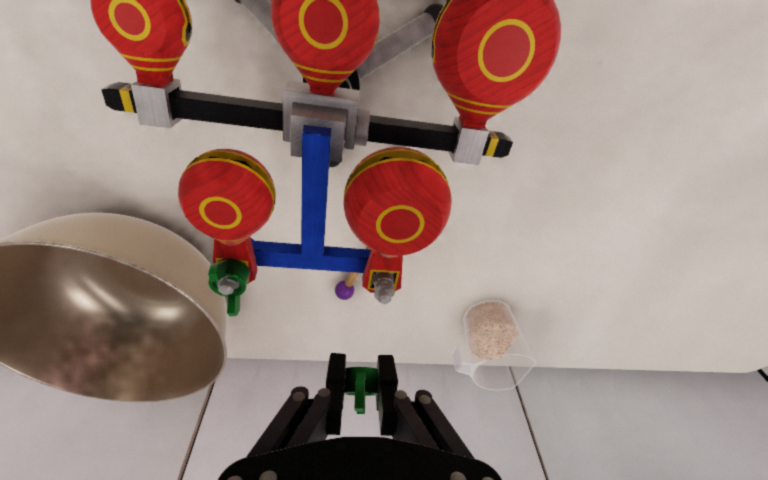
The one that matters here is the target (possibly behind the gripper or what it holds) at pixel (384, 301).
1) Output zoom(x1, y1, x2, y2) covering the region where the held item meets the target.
zoom(250, 250, 450, 450)
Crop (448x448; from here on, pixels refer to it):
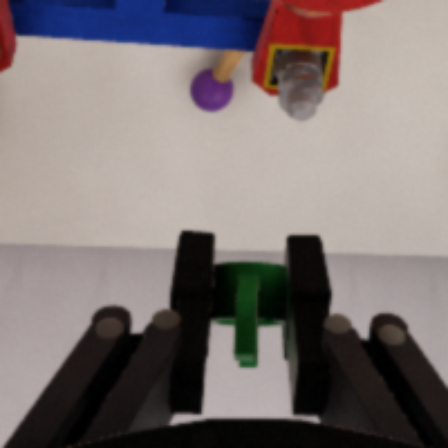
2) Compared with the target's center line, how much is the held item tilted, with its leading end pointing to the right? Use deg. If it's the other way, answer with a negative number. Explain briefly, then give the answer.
Leading end at (250, 267)
10 mm back along its center line: (248, 317)
If it were straight, that would be at (249, 311)
The difference has a component of 1.5 px to the left
At about 4.86 px/mm, that's 1.5 / 4.86 = 0.3 mm
Its tail end leans asin(0.3 / 10) = 2° that way, so its leading end points to the right
=> +2
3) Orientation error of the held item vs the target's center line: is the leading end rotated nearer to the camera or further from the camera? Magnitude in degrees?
nearer, 24°
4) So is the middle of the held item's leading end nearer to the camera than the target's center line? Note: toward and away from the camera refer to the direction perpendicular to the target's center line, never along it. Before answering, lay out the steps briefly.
Leading end at (250, 267), target at (302, 115)
Gap along the axis ≈ 31.5 mm
Pushed straight on, it lands at (252, 150)
Its miss has a component of 34.9 px further from the camera
Scale that way ≈ 2.78 px/mm
Offset = 34.9 / 2.78 = 12.6 mm
=> no
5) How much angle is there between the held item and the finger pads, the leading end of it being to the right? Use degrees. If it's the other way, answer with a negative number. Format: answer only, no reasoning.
0
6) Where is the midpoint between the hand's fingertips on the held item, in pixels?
(249, 272)
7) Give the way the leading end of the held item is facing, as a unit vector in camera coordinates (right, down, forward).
[0.01, -0.89, 0.46]
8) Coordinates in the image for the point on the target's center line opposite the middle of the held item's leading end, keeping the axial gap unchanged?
(306, 231)
